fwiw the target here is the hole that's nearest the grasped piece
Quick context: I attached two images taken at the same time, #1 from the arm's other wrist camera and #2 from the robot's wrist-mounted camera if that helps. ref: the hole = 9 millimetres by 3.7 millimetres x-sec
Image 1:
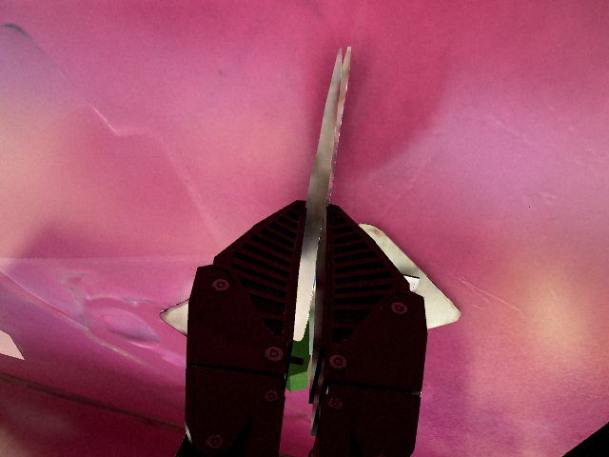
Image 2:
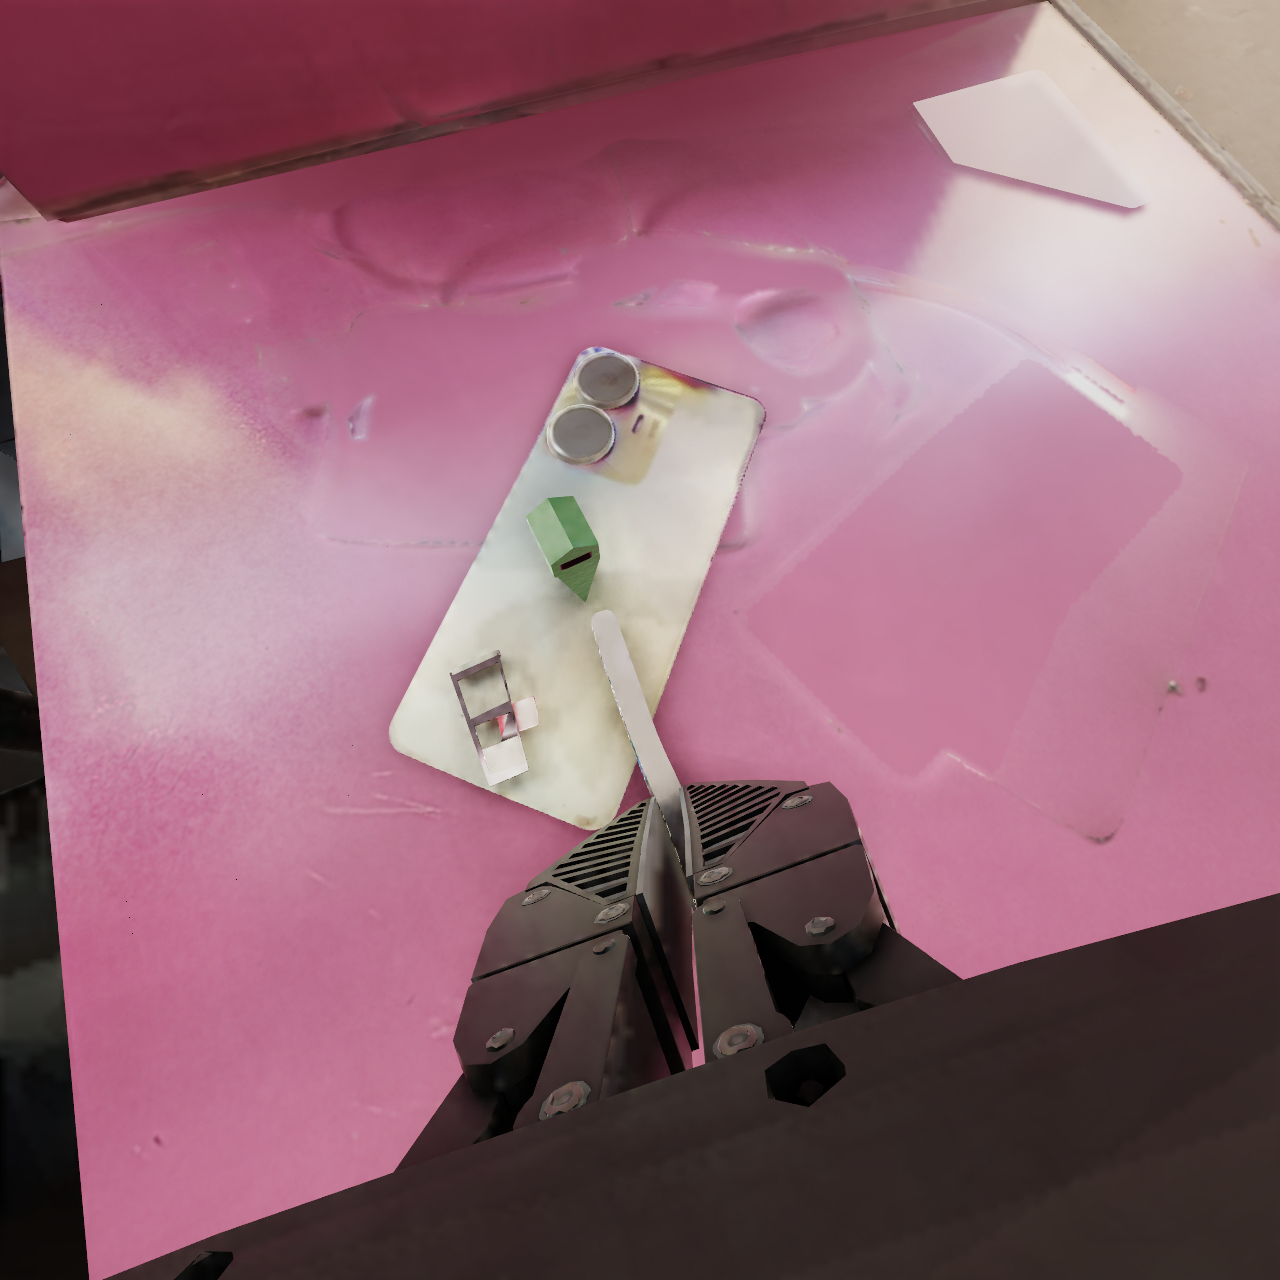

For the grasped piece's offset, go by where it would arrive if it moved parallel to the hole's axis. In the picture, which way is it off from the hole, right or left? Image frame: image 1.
right

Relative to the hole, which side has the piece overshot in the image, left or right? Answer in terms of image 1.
Right

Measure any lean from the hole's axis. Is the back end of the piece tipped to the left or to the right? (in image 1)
right

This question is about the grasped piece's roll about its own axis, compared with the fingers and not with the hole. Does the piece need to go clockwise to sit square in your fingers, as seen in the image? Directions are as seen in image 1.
No

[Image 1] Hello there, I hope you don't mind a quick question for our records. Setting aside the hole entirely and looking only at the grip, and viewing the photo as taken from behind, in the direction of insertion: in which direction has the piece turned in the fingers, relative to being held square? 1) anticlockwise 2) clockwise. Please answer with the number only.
2

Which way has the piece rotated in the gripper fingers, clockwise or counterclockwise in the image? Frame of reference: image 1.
Clockwise

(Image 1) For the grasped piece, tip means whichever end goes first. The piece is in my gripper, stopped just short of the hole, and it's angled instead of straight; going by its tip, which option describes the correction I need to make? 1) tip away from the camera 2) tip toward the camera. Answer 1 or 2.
1

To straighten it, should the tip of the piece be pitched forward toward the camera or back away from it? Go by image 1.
The tip should be pitched back away from the camera.

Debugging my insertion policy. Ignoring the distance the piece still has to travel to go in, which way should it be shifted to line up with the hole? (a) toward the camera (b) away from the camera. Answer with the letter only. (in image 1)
a

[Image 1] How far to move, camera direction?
2 mm toward the camera.

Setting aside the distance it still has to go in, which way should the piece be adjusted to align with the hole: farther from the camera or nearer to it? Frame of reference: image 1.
Nearer
